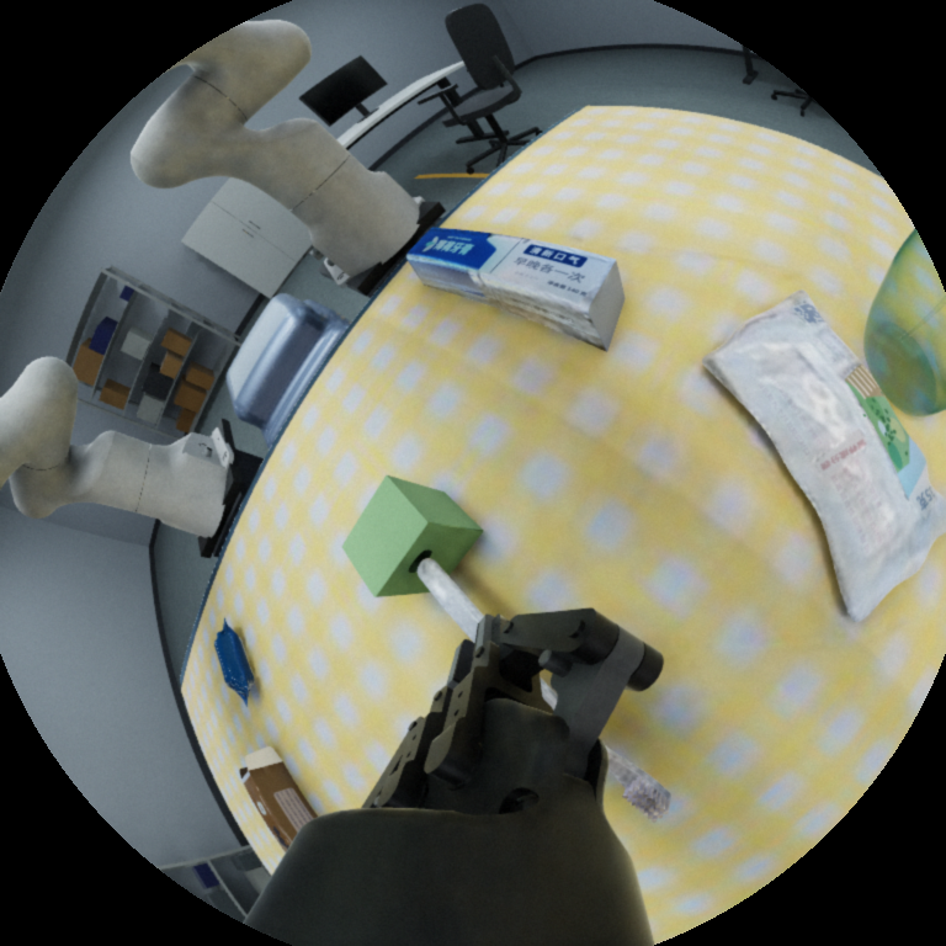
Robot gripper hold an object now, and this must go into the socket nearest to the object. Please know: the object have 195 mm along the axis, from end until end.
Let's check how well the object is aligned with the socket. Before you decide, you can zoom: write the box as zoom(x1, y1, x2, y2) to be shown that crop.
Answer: zoom(360, 510, 490, 640)
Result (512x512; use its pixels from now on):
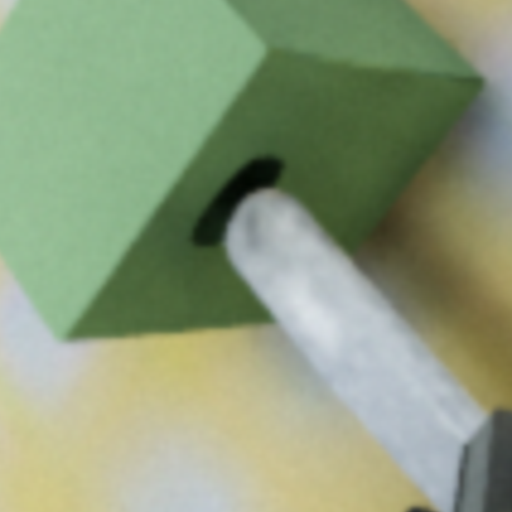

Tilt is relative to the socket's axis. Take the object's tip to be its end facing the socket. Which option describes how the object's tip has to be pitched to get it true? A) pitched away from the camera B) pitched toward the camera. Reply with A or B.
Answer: B

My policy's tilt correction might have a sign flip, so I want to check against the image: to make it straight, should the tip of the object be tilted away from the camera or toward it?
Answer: The tip should be tilted toward the camera.

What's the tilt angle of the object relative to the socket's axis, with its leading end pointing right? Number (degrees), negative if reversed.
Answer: 1.5

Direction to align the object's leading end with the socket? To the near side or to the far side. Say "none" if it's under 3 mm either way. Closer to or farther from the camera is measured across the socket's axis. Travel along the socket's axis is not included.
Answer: none
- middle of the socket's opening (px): [237, 202]
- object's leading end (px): [243, 204]
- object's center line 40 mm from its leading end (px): [396, 395]
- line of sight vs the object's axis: 59.2 degrees
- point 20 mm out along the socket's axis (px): [314, 294]
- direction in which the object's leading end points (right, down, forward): [-0.60, -0.54, 0.59]
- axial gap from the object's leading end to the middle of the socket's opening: 1 mm
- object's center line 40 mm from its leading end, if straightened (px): [405, 394]
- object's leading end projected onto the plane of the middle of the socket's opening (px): [239, 200]
